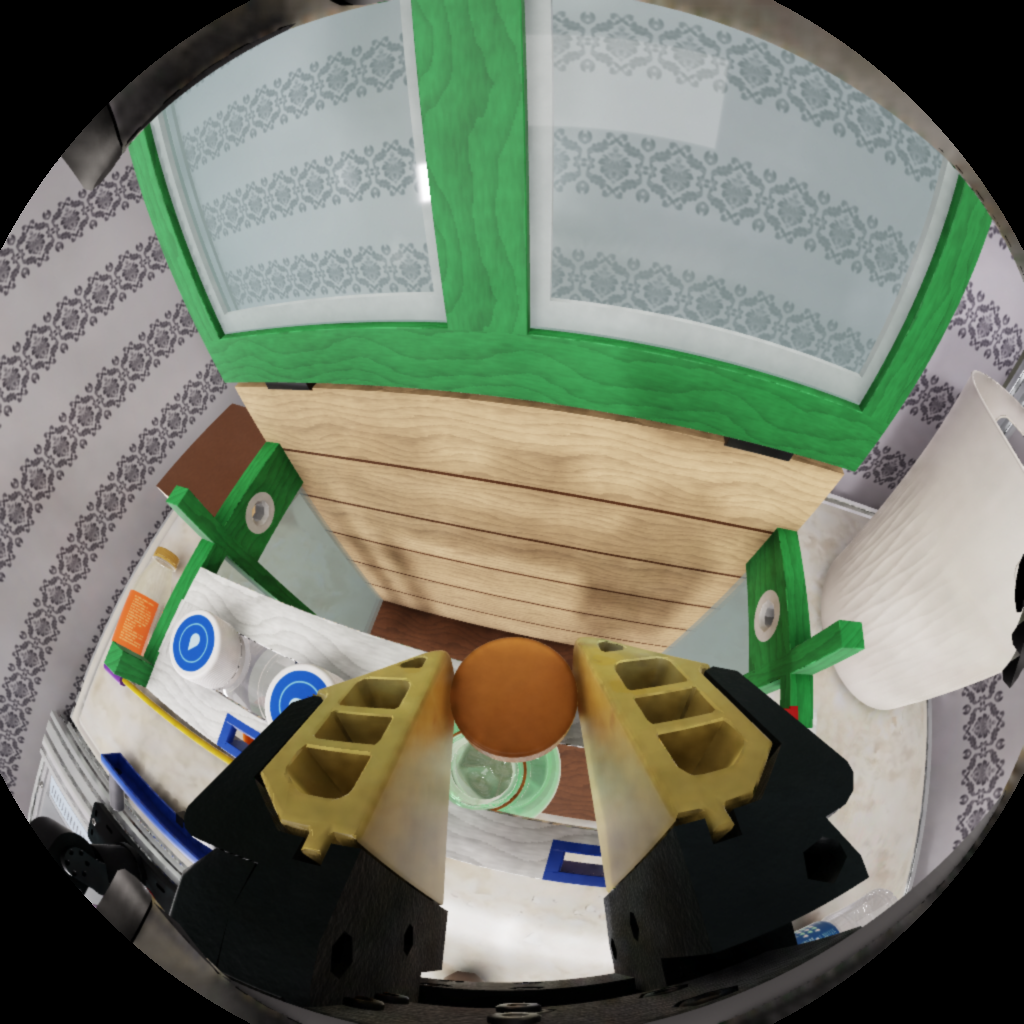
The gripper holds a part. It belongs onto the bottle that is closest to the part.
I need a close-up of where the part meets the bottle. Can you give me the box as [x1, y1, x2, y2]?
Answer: [330, 590, 680, 940]
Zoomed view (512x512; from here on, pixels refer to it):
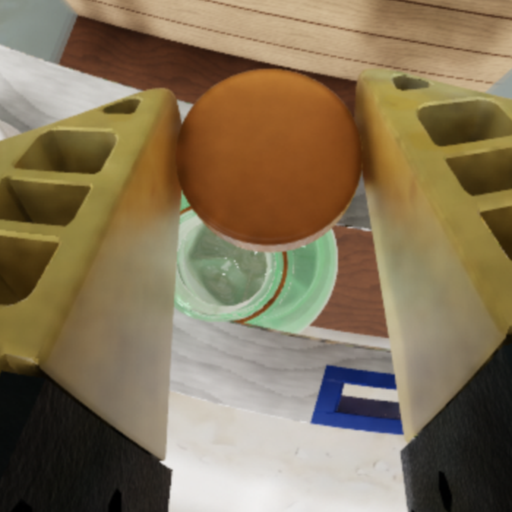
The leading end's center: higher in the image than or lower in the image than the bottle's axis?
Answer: Higher
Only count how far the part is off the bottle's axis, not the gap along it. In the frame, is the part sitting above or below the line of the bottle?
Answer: Above
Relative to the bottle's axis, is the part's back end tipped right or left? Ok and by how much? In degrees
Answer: 0°
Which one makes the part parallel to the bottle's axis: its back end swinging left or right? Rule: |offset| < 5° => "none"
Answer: none
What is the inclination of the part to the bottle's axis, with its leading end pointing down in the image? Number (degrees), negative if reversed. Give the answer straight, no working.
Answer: 5
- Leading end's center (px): (270, 168)
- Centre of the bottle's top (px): (212, 264)
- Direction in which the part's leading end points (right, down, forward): [0.03, 0.64, 0.77]
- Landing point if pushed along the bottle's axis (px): (272, 181)
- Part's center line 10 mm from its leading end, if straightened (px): (268, 160)
